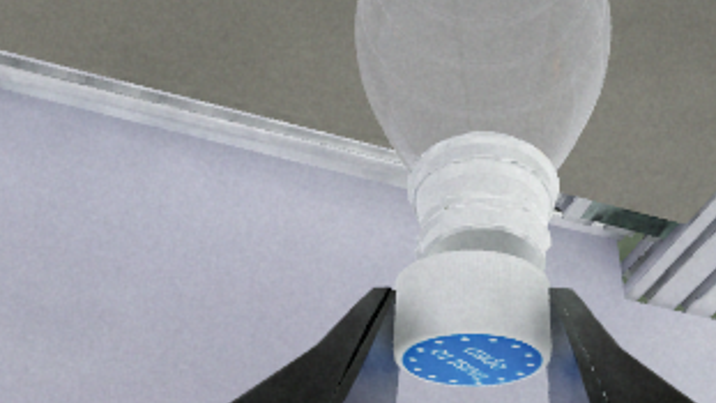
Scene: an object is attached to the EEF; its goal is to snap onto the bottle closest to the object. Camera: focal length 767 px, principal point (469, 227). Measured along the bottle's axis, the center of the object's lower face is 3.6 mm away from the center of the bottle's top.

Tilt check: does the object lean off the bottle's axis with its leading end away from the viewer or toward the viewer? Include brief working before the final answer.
If it were straight, the object would be seen about 55° from end-on
It's seen about 63° from end-on
Its tail end leans 63 - 55 = 8° away from the viewer, so its leading end points toward the viewer
So: Toward
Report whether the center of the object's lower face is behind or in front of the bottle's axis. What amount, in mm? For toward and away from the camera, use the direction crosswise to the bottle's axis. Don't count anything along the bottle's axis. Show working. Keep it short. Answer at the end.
Leading end at (472, 287), bottle at (482, 265)
Gap along the axis ≈ 3.6 mm
Pushed straight on, it lands at (472, 273)
Its miss has a component of 8.1 px away from the viewer
Scale that way ≈ 2.98 px/mm
Offset = 8.1 / 2.98 = 2.7 mm
So: Behind, 2.7 mm
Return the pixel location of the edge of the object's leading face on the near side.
(472, 249)
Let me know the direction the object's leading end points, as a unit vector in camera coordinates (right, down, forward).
[0.01, -0.85, 0.52]
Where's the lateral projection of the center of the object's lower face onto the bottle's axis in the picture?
(482, 279)
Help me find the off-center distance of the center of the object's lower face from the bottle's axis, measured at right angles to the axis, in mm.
3.4 mm
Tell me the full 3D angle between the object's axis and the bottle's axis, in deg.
8 degrees
